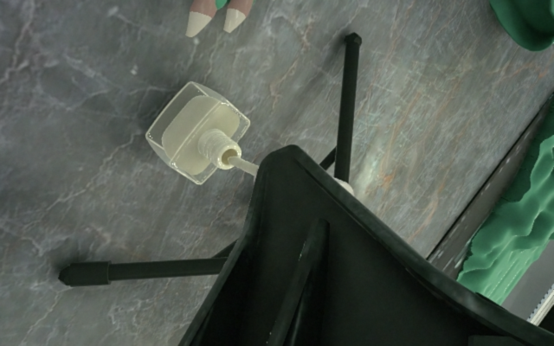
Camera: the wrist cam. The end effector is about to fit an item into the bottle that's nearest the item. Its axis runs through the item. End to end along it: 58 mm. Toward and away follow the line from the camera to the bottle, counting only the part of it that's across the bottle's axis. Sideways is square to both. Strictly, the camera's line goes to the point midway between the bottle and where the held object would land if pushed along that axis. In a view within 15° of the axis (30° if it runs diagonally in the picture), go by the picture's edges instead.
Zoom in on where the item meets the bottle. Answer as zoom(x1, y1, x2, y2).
zoom(200, 140, 300, 240)
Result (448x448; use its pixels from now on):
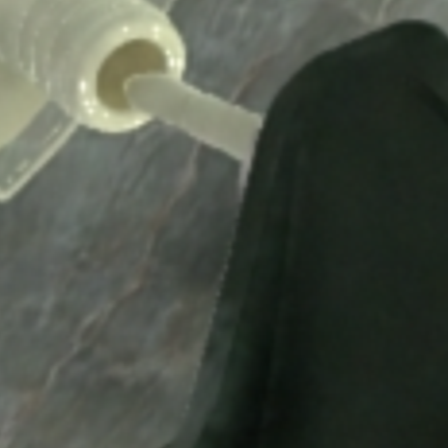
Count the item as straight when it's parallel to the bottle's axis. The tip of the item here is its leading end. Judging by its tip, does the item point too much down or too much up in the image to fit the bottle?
down
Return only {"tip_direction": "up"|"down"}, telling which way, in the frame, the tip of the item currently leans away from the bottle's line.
{"tip_direction": "down"}
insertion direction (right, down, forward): [-0.59, -0.41, 0.70]
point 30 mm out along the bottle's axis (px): [336, 228]
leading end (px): [135, 84]
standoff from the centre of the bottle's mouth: 1 mm
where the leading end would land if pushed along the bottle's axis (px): [128, 78]
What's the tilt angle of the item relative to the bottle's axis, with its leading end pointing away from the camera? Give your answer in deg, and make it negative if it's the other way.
6
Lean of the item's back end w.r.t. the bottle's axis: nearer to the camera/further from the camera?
nearer
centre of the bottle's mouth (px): [132, 76]
